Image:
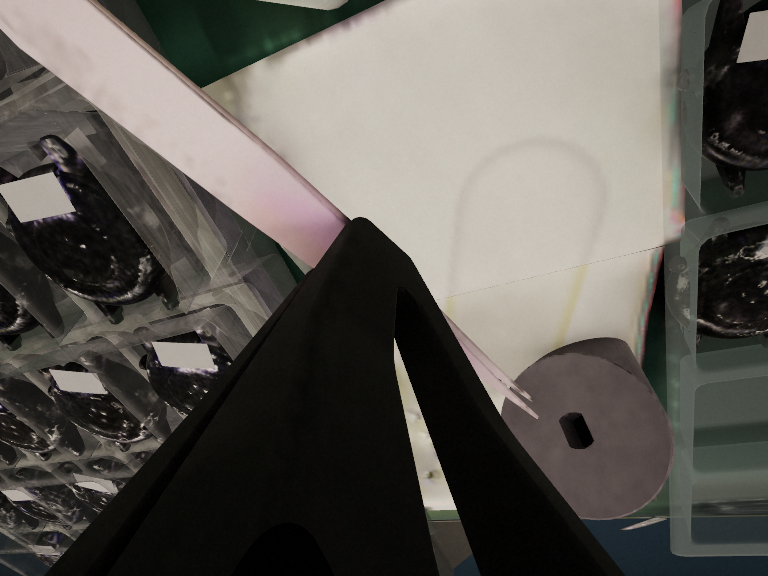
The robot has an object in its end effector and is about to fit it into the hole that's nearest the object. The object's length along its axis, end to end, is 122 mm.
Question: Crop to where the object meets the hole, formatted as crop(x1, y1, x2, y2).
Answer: crop(500, 320, 670, 490)
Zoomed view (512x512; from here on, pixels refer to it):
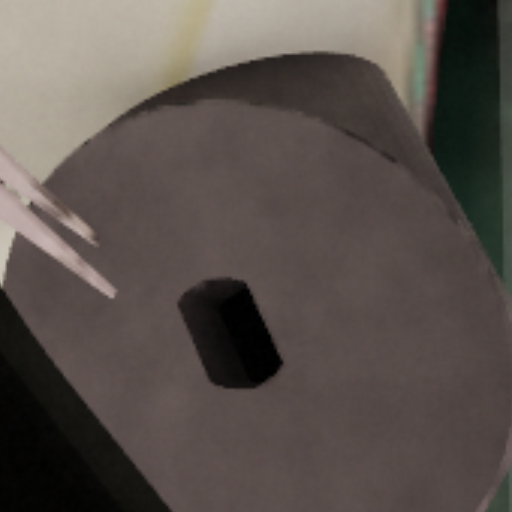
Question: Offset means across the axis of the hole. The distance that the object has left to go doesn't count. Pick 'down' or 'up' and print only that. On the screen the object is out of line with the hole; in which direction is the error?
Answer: up
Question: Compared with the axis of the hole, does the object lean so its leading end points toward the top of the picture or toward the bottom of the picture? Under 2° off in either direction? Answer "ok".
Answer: Down
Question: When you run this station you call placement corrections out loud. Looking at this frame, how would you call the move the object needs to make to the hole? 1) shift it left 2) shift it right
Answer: 2
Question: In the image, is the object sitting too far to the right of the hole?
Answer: No
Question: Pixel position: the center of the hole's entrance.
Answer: [228, 333]
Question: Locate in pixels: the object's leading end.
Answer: [103, 266]
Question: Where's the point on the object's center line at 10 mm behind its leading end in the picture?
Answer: [46, 220]
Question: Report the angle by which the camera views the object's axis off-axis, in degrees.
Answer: 34
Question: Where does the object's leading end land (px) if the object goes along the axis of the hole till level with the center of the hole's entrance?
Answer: [152, 276]
